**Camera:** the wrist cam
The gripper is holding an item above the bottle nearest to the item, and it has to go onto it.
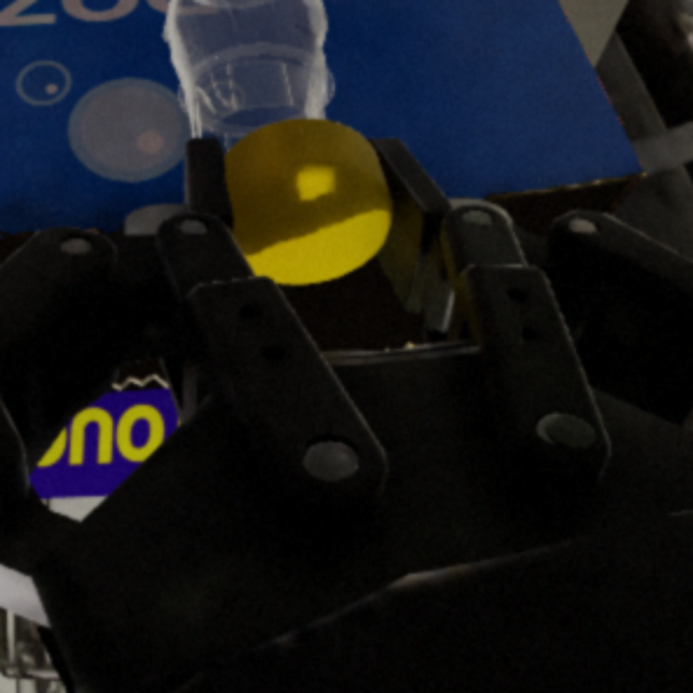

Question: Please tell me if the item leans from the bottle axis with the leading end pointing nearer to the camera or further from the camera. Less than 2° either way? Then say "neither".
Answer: Further

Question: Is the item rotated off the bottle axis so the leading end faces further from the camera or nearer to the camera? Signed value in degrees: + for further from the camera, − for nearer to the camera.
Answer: 15.2

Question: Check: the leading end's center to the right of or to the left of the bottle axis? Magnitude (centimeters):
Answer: 0.7 cm right
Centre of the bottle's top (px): (260, 142)
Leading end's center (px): (297, 180)
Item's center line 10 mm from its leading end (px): (304, 214)
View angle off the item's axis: 45.1°
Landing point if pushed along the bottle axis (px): (289, 137)
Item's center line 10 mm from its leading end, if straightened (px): (305, 222)
